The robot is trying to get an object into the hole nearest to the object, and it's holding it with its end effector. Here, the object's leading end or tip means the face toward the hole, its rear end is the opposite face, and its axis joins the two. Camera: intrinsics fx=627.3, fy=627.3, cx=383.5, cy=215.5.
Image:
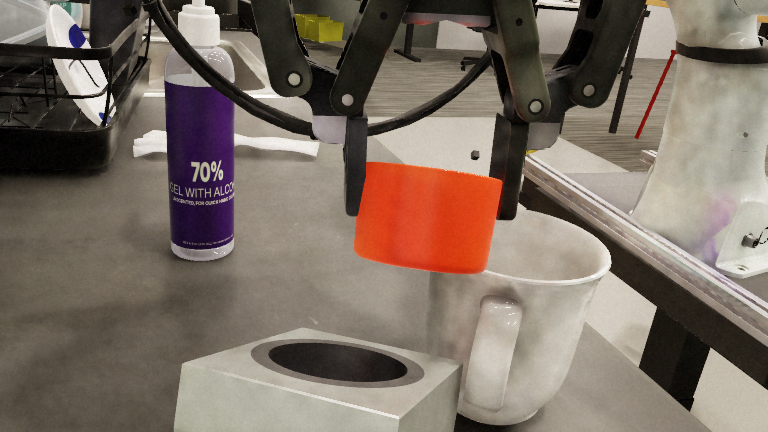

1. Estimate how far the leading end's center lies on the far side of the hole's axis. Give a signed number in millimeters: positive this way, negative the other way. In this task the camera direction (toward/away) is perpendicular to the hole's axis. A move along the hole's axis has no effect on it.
-13.4
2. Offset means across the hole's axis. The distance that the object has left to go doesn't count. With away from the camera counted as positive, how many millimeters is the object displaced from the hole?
-13.4 mm
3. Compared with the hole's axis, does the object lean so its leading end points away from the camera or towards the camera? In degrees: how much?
Away, 0.2°
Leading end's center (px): [418, 264]
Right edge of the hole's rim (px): [407, 370]
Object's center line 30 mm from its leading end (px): [429, 185]
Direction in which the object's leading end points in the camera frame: [-0.14, 0.99, 0.02]
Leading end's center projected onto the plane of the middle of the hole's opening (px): [403, 378]
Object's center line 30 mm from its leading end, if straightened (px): [429, 185]
